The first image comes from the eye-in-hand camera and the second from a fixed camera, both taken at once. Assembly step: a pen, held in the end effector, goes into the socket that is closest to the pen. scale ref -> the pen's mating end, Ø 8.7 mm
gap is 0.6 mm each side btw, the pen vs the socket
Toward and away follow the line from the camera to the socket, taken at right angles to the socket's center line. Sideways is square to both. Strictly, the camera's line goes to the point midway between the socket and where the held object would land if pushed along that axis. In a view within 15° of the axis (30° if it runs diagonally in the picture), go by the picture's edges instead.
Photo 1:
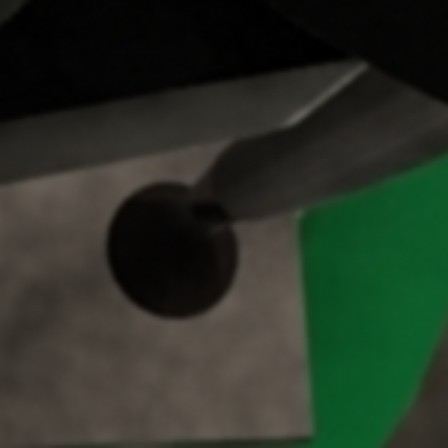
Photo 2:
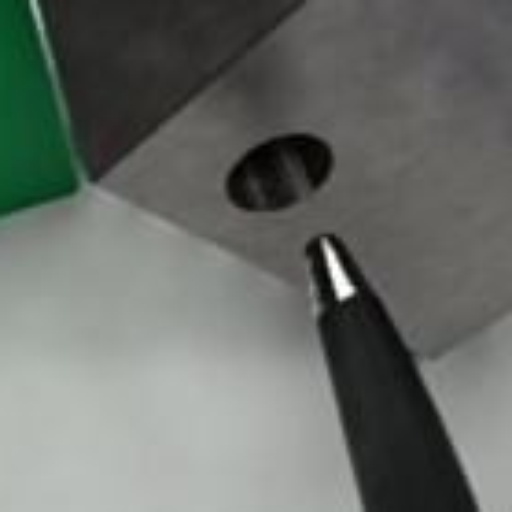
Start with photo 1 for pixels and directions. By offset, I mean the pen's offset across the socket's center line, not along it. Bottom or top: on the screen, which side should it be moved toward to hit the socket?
bottom
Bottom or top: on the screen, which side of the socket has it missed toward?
top
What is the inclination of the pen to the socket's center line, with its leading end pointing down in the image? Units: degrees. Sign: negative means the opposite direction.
-1
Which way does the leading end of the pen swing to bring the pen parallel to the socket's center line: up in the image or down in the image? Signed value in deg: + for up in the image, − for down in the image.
-1
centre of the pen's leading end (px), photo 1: (207, 203)
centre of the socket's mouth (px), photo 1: (173, 250)
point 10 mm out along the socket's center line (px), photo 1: (231, 218)
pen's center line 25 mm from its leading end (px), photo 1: (368, 118)
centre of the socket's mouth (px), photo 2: (280, 174)
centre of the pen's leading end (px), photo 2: (320, 242)
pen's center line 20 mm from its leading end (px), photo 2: (403, 462)
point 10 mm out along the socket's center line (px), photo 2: (319, 269)
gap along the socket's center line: 6.8 mm
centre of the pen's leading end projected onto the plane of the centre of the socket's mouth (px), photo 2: (294, 180)
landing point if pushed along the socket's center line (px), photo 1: (168, 225)
